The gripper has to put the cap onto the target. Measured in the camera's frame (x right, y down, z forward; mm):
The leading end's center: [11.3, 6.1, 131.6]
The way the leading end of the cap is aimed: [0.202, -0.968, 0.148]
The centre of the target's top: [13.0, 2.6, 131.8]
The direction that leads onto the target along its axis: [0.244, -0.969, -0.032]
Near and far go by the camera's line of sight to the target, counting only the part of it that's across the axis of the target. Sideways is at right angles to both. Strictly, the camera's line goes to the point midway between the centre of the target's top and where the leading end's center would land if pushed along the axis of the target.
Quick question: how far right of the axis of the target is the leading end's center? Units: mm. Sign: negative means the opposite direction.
-0.7
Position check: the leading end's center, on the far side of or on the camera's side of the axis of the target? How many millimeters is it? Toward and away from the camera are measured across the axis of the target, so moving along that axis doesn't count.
Camera's side, 0.4 mm
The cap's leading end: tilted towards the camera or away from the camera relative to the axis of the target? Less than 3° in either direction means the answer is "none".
Away
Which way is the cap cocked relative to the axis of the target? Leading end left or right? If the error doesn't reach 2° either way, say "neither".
Left
